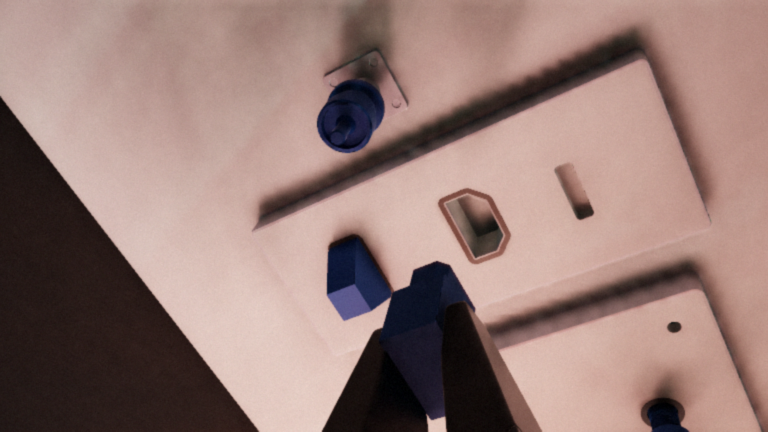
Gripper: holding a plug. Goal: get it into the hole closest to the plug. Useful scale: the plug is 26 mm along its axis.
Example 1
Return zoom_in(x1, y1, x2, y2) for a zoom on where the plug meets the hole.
zoom_in(290, 122, 600, 432)
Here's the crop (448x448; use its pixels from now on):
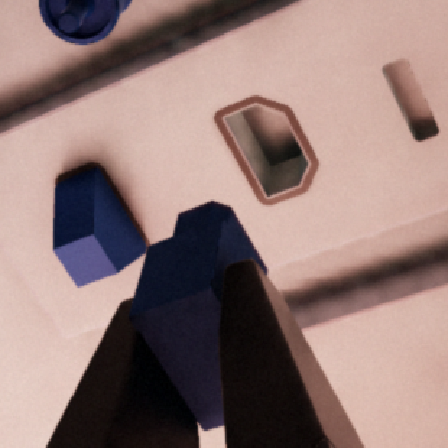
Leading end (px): (226, 247)
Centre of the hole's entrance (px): (270, 149)
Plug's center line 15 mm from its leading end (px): (216, 309)
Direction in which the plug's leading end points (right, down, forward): [0.18, -0.48, 0.86]
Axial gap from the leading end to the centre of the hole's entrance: 39 mm
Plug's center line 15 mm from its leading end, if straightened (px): (216, 307)
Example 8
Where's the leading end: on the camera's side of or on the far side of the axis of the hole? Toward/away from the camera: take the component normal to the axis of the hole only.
Camera's side
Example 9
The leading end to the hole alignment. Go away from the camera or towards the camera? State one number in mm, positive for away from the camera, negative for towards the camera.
3
